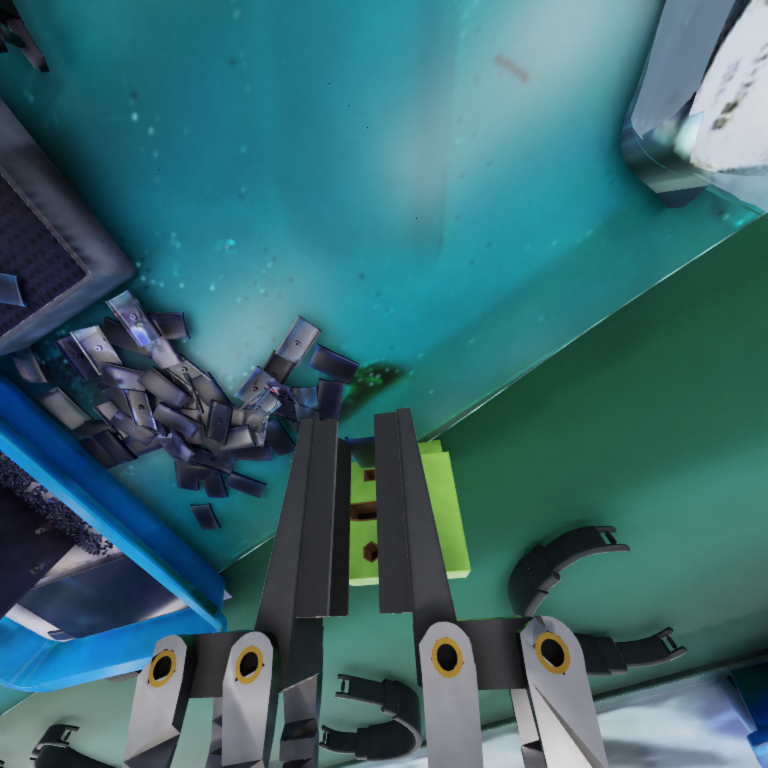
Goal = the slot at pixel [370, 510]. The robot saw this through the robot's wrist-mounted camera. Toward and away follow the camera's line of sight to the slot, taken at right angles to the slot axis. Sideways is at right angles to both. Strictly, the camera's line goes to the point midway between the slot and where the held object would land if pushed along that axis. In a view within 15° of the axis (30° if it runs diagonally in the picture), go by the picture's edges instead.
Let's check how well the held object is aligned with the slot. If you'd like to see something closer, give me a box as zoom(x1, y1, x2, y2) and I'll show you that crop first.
zoom(330, 420, 440, 530)
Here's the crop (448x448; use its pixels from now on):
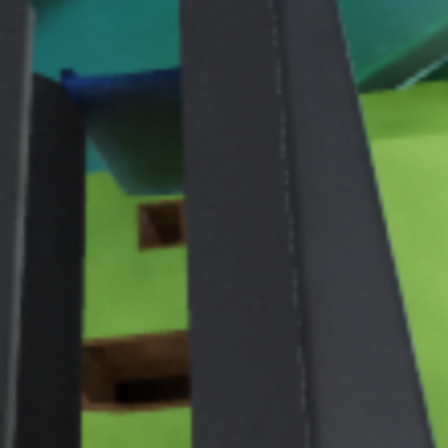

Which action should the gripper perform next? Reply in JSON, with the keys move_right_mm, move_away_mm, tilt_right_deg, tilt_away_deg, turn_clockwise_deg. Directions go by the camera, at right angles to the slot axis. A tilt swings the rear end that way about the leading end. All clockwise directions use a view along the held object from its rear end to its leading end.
{"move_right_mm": -12.8, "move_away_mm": -10.5, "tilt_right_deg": 0, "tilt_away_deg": 0, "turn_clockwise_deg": 0}

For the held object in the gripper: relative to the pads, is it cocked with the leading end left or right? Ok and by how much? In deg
1 deg left

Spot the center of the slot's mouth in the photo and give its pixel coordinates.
[164, 369]

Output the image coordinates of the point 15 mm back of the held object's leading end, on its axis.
[166, 128]

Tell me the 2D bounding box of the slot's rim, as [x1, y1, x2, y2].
[81, 331, 249, 405]

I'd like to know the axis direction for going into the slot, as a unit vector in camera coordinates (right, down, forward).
[0.16, 0.58, 0.80]

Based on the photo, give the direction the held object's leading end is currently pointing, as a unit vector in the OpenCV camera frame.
[0.15, 0.58, 0.80]

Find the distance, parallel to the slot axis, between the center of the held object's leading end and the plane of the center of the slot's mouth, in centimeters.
1.49 cm

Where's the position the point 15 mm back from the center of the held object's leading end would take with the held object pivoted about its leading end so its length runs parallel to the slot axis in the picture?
[164, 128]

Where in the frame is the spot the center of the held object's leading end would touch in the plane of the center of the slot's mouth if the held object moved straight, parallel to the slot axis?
[213, 230]
